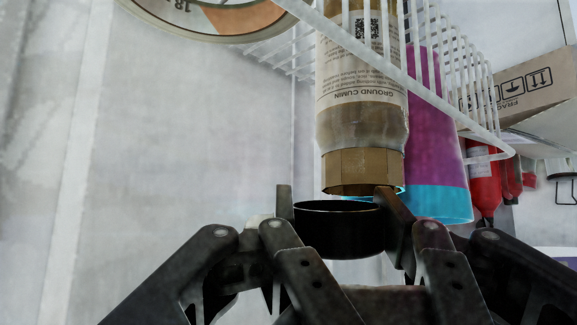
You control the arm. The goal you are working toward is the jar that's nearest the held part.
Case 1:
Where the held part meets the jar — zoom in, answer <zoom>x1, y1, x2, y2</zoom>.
<zoom>200, 40, 460, 300</zoom>
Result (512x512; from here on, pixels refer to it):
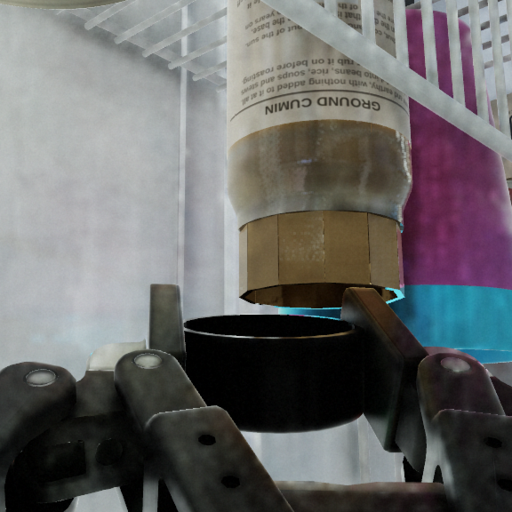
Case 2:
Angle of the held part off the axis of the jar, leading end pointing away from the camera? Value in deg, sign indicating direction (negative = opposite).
-14
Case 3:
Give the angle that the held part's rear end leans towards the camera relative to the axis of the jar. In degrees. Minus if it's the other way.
-14
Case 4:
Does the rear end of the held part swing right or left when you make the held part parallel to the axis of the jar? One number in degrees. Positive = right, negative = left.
1
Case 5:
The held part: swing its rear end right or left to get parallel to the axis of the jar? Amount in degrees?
1° right
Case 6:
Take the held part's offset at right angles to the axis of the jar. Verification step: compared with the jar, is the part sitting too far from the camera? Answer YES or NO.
NO
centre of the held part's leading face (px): (267, 324)
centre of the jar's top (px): (321, 298)
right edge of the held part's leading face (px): (364, 326)
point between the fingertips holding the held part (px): (258, 319)
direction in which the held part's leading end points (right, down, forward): [-0.01, -1.00, -0.01]
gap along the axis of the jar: 7 mm
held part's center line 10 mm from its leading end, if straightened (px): (267, 368)
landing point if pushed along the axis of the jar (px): (267, 296)
